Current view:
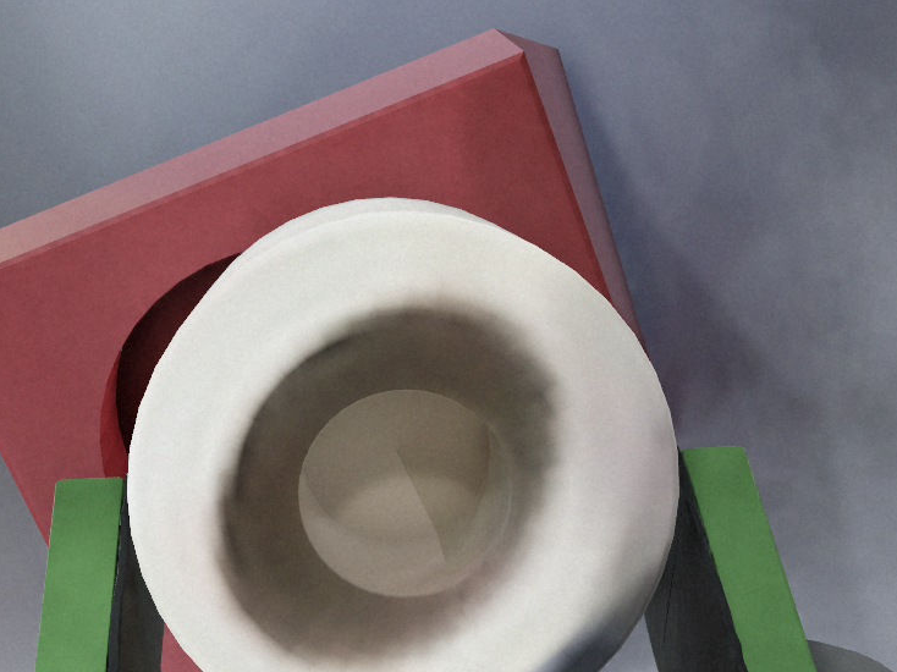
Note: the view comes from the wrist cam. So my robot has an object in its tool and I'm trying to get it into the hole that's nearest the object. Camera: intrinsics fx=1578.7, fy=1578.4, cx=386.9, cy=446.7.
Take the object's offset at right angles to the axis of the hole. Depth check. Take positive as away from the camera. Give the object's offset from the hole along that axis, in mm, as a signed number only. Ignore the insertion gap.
-12.6

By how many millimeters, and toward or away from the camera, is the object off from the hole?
12.6 mm toward the camera.

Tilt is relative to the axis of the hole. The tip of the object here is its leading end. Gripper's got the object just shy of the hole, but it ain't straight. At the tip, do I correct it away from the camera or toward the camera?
Toward

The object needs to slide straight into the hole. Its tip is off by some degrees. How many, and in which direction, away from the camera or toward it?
8 degrees, away from the camera.

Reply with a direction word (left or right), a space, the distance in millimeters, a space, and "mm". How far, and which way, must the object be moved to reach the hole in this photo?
left 12.4 mm

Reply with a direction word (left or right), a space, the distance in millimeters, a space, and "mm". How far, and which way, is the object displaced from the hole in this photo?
right 12.4 mm

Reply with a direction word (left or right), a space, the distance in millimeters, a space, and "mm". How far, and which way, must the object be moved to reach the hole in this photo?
left 12.4 mm
